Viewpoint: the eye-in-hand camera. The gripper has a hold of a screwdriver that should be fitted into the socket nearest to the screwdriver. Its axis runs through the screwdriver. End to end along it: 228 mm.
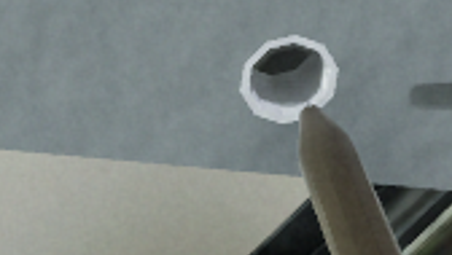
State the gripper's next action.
Swing the screwdriver's back end 2 deg closer to the camera, pivoting on its leading end. Move the screwdriver 0.09 cm left and 0.23 cm closer to the camera. Then slide it straight in.

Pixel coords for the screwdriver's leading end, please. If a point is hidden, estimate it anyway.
[311, 116]

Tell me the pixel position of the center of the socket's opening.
[289, 79]

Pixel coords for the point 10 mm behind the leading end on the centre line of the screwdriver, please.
[329, 161]

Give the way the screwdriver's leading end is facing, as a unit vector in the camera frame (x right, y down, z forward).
[-0.15, -0.37, 0.92]

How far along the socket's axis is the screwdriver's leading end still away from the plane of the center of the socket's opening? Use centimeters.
0.48 cm

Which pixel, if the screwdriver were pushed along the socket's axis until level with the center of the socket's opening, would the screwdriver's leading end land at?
[304, 97]
